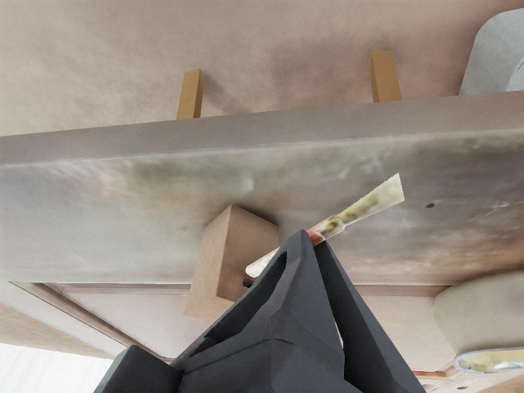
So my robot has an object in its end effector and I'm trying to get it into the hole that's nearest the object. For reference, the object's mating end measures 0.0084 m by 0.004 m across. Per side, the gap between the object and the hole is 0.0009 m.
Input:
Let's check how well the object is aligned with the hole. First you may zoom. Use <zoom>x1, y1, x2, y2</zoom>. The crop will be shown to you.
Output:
<zoom>170, 240, 270, 340</zoom>
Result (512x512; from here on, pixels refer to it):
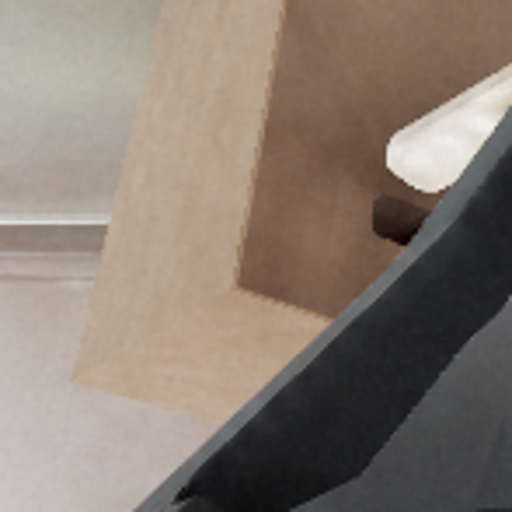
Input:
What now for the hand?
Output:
Turn the object 17 degrees counterclockwise, as seen from its tail end. Shift the object 5.8 mm down in the image and 2.8 mm farther from the camera. Then slide it straight in.
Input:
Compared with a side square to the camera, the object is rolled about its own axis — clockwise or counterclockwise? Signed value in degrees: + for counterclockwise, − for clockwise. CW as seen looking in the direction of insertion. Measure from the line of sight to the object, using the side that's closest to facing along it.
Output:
+31
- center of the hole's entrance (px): (405, 223)
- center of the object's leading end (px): (405, 168)
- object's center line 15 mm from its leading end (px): (476, 127)
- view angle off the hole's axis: 39 degrees
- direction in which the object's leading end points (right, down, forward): [-0.58, 0.49, 0.66]
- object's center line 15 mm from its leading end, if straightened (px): (478, 125)
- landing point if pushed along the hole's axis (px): (369, 189)
